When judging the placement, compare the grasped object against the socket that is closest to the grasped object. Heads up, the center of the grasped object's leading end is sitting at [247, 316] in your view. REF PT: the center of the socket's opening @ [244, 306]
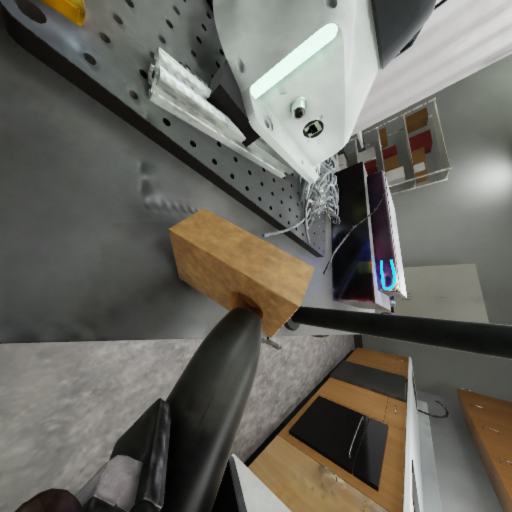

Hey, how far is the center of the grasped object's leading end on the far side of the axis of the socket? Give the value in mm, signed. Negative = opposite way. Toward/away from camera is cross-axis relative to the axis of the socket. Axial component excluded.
2
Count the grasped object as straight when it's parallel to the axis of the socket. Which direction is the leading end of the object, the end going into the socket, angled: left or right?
left
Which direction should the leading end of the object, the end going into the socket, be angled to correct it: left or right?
right
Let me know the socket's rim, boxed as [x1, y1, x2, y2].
[226, 291, 263, 320]
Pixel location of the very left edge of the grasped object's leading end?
[232, 308]
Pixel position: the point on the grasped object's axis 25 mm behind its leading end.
[231, 350]
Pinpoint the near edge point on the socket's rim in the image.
[249, 297]
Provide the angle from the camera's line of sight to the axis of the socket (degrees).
65°
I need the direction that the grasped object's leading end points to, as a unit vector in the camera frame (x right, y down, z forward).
[0.36, -0.62, 0.69]
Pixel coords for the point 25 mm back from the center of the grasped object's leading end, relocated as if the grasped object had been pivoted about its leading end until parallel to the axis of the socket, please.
[227, 348]
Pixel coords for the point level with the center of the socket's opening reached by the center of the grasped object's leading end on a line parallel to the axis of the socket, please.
[250, 311]
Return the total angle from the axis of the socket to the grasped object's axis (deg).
7°
